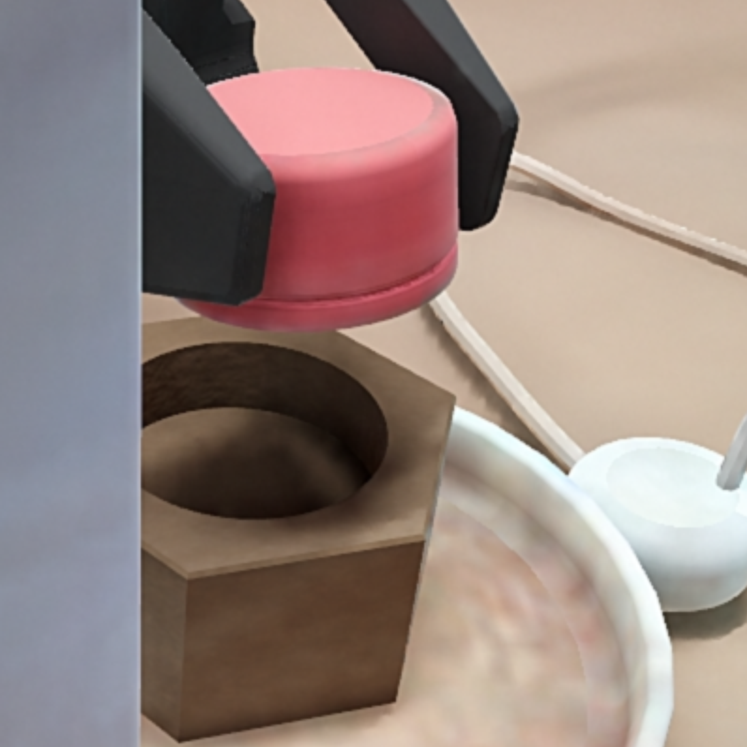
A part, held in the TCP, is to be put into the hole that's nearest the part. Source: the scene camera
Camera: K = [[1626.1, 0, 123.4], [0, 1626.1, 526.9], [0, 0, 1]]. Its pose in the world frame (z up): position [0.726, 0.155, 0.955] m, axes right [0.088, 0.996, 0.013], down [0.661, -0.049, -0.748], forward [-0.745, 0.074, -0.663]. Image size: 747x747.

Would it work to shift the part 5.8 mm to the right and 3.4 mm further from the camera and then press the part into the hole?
Not yet. That move goes the wrong way. Swing the part's top 6° to the right and 8° nearer to the camera, pivoting on its bottom. Shift the part 5.8 mm to the left and 3.4 mm further from the camera. Then guide it straight in.
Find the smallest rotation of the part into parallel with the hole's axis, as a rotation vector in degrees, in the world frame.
[-5, 9, 0]
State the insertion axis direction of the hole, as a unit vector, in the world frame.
[0.00, 0.00, -1.00]
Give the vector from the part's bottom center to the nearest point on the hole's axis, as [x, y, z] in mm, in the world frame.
[-4.5, -5.0, 0.0]
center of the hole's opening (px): [243, 424]
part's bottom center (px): [308, 267]
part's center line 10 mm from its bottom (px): [306, 181]
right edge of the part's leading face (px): [457, 263]
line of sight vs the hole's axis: 52°
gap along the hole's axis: 25.2 mm
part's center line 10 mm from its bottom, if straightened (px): [316, 187]
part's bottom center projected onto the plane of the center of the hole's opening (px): [290, 446]
